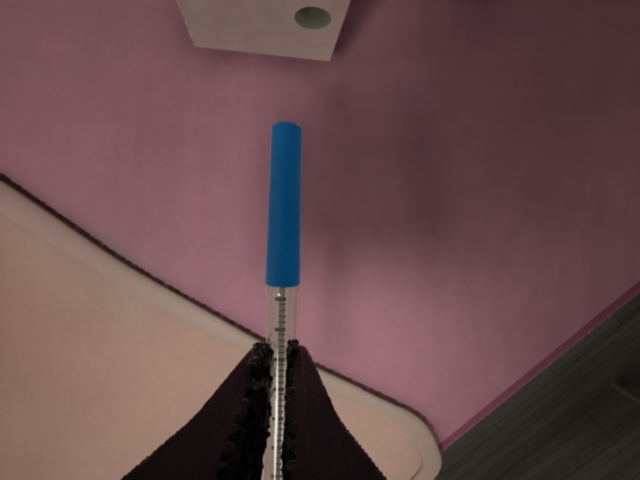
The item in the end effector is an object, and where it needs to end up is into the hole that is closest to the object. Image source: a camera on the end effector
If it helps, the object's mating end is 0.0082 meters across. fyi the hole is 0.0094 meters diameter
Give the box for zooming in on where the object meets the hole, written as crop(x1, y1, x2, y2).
crop(100, 0, 460, 360)
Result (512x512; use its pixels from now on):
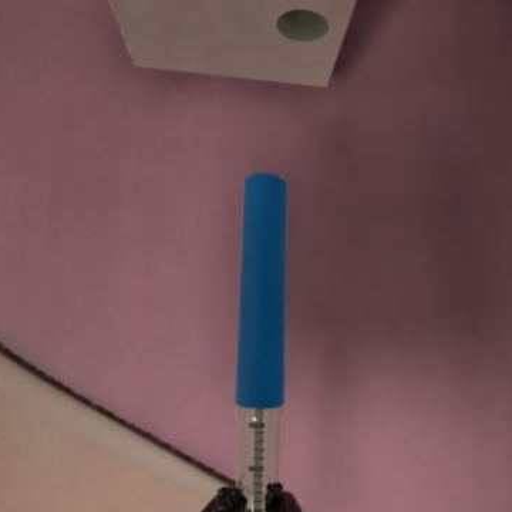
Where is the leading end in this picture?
[265, 177]
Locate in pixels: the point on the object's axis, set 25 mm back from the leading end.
[261, 317]
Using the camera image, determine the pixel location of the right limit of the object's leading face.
[287, 178]
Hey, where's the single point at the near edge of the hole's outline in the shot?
[304, 9]
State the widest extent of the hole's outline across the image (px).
52
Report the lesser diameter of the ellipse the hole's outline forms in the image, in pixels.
32
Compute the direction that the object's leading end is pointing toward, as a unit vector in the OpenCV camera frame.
[0.03, -1.00, -0.07]
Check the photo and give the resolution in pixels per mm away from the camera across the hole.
3.4
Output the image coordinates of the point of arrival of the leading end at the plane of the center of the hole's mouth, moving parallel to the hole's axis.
[271, 22]
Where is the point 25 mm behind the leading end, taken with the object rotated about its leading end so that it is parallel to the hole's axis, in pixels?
[260, 317]
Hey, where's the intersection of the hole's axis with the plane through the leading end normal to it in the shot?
[296, 180]
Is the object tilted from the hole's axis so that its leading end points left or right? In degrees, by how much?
0°
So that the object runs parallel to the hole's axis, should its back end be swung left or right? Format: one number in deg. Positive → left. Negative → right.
0
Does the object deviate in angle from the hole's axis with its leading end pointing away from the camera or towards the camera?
Towards
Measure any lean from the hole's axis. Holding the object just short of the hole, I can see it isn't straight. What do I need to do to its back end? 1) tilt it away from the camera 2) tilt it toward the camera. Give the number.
2
